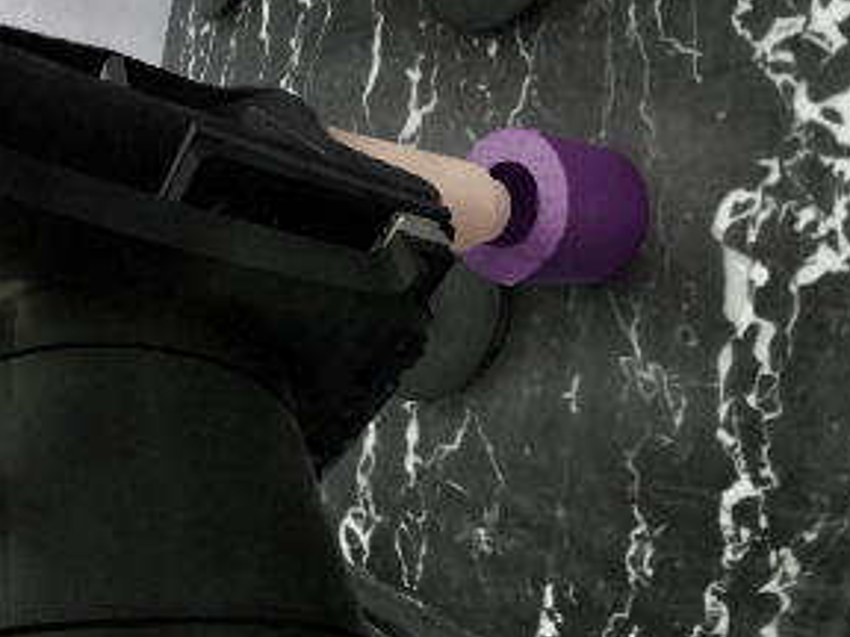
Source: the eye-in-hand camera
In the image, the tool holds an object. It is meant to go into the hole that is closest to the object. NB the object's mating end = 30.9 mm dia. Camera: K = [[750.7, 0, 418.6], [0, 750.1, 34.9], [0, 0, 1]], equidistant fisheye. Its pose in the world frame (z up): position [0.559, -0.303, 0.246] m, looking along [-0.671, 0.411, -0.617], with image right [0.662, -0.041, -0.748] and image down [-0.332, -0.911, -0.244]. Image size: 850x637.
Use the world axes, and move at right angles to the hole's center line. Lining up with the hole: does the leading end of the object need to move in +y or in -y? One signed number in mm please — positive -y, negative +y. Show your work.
Move down in the image ≈ -2.6 mm, along [-0.27, -0.96, 0.00]
Move away from the camera ≈ -0.3 mm, along [-0.96, 0.27, 0.00]
y: -2.6 × -0.96 + -0.3 × 0.27 = 2.4 mm
Final answer: -2.4
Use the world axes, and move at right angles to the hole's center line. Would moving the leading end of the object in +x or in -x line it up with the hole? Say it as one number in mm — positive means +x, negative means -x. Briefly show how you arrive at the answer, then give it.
Move down in the image ≈ -2.6 mm, along [-0.27, -0.96, 0.00]
Move away from the camera ≈ -0.3 mm, along [-0.96, 0.27, 0.00]
x: -2.6 × -0.27 + -0.3 × -0.96 = 1.0 mm
Final answer: +1.0
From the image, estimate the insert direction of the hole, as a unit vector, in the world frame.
[0.00, 0.00, -1.00]
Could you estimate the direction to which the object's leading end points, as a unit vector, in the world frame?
[-0.01, -0.02, -1.00]
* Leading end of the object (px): (488, 210)
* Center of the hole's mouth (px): (504, 204)
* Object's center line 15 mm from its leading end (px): (458, 205)
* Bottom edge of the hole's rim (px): (498, 248)
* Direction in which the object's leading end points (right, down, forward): [0.74, 0.26, 0.61]
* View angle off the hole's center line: 43 degrees
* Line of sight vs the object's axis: 44 degrees
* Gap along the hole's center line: 7.5 mm
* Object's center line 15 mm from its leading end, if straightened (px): (458, 206)
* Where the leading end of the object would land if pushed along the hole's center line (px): (503, 211)
